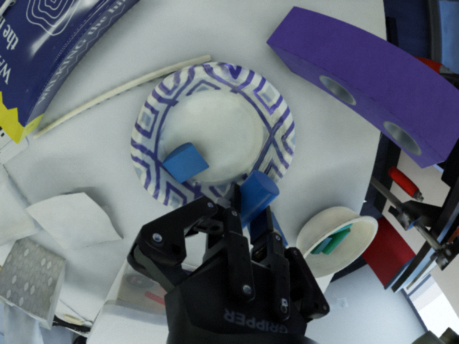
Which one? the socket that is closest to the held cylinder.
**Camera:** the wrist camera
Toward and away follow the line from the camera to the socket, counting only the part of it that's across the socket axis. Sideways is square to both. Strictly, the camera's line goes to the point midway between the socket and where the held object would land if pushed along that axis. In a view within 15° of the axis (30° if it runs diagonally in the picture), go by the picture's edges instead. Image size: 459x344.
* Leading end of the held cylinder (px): (267, 181)
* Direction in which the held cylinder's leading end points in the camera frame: [0.58, -0.70, -0.41]

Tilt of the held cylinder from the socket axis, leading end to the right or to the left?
Right

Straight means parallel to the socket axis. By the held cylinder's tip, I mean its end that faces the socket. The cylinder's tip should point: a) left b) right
a
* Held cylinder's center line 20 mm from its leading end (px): (251, 197)

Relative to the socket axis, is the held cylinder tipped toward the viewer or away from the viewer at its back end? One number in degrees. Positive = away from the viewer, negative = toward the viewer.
3
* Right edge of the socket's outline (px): (352, 102)
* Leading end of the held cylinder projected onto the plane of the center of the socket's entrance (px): (337, 90)
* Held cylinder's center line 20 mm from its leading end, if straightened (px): (252, 199)
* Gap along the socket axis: 93 mm

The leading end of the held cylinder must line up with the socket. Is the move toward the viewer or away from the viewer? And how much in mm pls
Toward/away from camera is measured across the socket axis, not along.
Can't tell exactly from this view: probably between 6 mm toward and 7 mm away. I'd look again from closer, or from another side.
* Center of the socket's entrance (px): (337, 90)
